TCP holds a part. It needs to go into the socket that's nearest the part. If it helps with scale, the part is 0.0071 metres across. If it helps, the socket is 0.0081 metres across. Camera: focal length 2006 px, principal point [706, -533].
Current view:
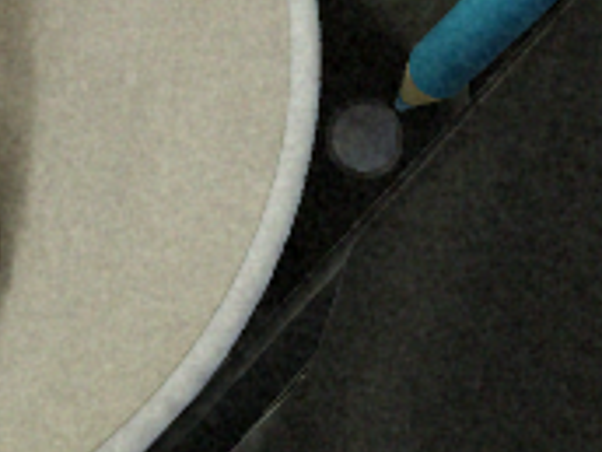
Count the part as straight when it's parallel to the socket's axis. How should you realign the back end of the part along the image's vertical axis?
Tilt it down
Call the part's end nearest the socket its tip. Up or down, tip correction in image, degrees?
Up 3°
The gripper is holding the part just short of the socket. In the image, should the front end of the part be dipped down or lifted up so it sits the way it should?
up
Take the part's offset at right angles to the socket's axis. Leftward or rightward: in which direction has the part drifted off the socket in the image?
Leftward
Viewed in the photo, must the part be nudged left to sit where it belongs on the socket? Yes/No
No
